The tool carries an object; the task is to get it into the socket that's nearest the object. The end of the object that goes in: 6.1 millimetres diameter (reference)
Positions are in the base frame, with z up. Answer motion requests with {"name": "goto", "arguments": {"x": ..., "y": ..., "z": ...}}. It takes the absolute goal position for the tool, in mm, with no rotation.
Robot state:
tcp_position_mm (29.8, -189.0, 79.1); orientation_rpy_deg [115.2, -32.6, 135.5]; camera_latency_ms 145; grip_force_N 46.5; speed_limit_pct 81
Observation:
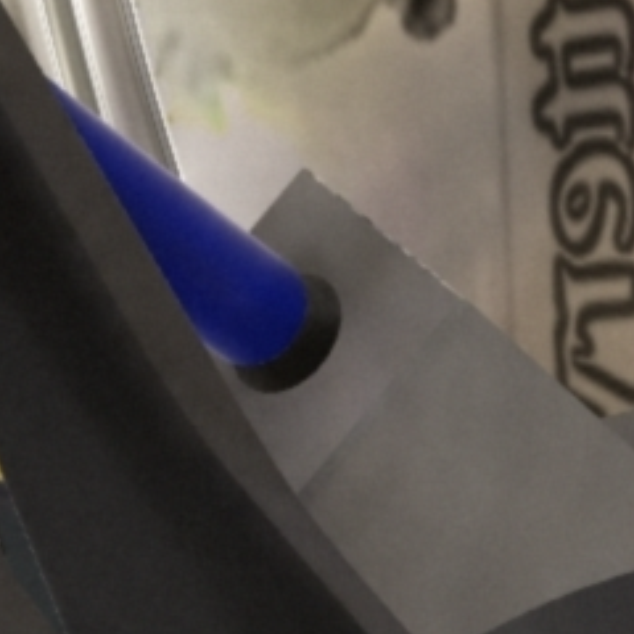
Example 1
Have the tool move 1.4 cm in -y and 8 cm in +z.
{"name": "goto", "arguments": {"x": 29.8, "y": -203.0, "z": 159.1}}
